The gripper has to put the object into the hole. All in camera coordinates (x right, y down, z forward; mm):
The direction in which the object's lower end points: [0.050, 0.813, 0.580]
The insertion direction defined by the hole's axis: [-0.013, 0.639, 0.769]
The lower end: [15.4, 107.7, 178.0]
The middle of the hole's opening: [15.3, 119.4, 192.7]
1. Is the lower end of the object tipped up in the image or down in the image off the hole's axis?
down
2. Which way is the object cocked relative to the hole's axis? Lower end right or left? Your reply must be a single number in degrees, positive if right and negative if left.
+3.6
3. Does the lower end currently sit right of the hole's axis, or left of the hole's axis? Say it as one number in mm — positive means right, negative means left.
-0.1
